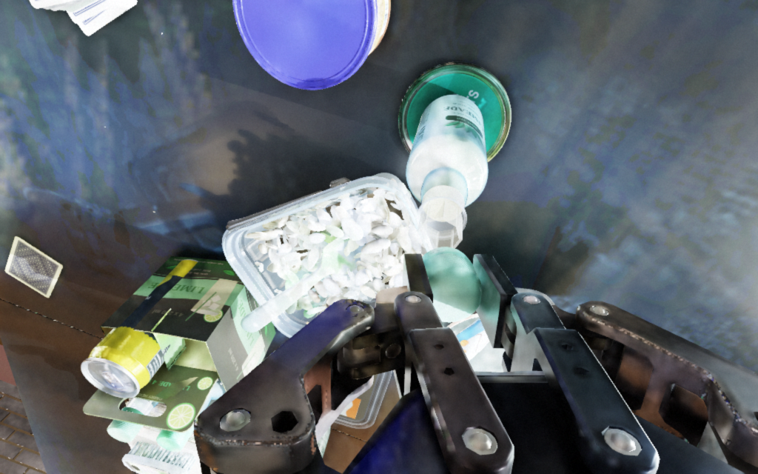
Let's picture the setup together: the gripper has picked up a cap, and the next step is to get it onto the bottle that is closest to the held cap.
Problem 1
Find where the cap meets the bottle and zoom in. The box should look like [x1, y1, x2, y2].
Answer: [380, 190, 520, 330]
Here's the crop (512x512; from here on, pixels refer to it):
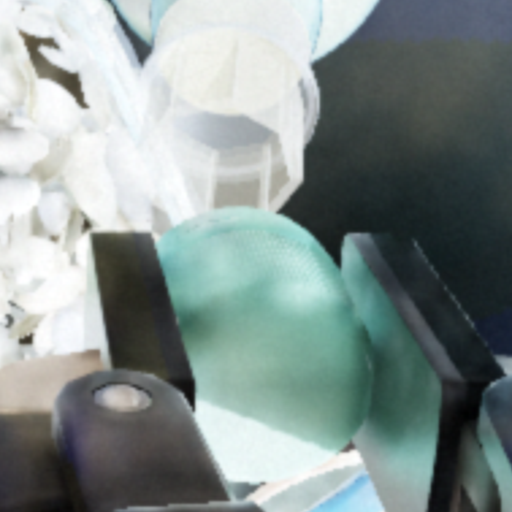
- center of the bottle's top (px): (218, 167)
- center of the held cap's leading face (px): (231, 301)
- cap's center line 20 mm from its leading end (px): (262, 384)
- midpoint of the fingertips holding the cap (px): (237, 309)
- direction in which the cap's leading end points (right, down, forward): [-0.01, -0.37, 0.93]
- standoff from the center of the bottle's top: 15 mm
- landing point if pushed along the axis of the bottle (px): (237, 229)
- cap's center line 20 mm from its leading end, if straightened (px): (222, 415)

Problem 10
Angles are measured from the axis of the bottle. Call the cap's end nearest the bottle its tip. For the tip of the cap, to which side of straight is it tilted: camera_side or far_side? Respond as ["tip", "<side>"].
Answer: ["tip", "far_side"]

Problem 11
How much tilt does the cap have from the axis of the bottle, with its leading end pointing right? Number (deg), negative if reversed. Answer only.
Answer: -11.2

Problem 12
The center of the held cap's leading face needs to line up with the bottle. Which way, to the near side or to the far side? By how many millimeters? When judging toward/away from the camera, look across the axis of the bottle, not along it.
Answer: near side, 9 mm

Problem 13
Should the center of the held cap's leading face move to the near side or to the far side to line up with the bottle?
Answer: near side
